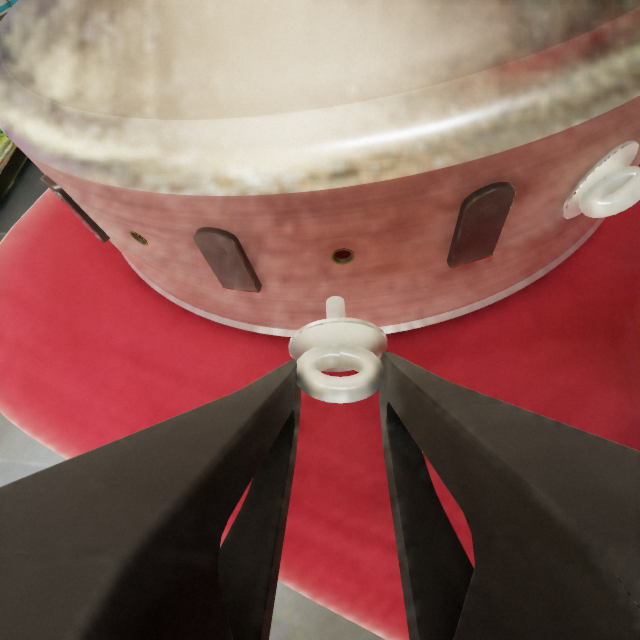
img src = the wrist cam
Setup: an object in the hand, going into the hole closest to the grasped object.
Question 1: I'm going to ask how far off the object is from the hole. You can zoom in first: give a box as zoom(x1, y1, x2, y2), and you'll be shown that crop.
zoom(230, 180, 480, 430)
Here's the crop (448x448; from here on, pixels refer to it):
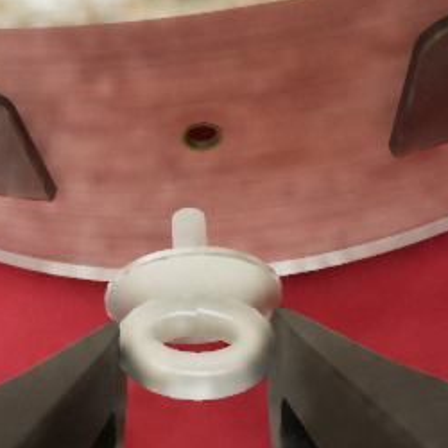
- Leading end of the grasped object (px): [188, 218]
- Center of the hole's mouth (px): [202, 138]
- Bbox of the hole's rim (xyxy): [185, 127, 218, 149]
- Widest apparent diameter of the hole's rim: 33 px
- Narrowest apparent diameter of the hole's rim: 22 px
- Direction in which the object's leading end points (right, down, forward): [-0.02, -0.82, 0.57]
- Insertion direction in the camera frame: [-0.01, -0.87, 0.49]
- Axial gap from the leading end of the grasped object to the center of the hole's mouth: 19.1 mm
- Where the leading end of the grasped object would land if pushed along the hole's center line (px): [185, 130]
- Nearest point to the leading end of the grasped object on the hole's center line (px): [206, 225]
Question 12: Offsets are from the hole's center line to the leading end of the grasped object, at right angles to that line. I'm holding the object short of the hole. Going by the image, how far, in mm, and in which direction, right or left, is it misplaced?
3.0 mm, left
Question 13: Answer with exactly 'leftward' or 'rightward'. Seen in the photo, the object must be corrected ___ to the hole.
rightward
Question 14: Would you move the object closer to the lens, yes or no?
No
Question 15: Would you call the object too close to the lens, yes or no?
Yes
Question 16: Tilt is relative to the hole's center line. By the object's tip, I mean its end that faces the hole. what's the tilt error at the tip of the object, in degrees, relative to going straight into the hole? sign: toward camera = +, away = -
-5°
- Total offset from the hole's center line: 3.9 mm
